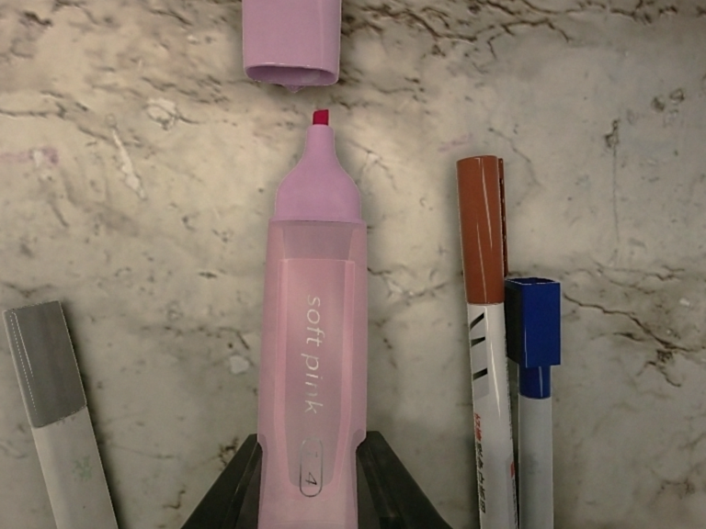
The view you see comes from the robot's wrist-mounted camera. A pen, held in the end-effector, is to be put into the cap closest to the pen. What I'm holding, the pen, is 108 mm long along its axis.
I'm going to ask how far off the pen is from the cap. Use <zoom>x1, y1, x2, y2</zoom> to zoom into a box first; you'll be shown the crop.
<zoom>210, 20, 440, 250</zoom>
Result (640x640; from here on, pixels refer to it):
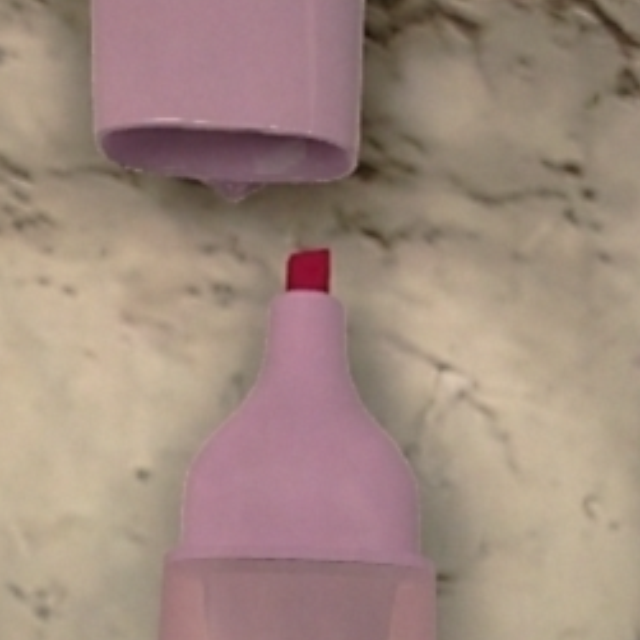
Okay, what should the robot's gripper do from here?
Swing the pen's tail end 12 deg away from the viewer, pivoting on its leading end. Shift the pen 7.5 mm to the left. Then push it straight in.
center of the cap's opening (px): (229, 155)
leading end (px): (309, 247)
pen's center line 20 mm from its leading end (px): (303, 453)
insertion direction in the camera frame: [0.03, -0.99, -0.11]
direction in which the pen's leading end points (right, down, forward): [0.02, -1.00, 0.10]
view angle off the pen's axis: 64 deg
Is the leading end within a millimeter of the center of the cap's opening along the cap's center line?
no
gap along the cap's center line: 7.2 mm
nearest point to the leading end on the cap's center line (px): (228, 237)
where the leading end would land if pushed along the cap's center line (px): (310, 167)
